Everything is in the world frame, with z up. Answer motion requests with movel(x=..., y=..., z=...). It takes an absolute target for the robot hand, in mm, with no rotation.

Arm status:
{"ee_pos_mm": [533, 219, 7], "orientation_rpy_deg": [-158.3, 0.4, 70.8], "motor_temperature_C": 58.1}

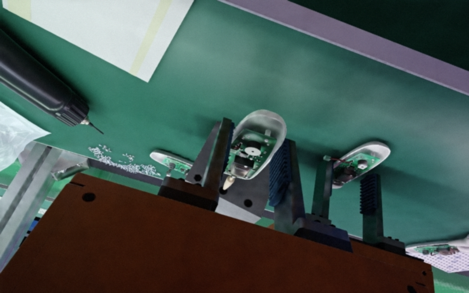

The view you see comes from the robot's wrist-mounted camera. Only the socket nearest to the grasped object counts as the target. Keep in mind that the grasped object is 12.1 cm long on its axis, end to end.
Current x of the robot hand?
533 mm

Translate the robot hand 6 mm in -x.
movel(x=527, y=219, z=7)
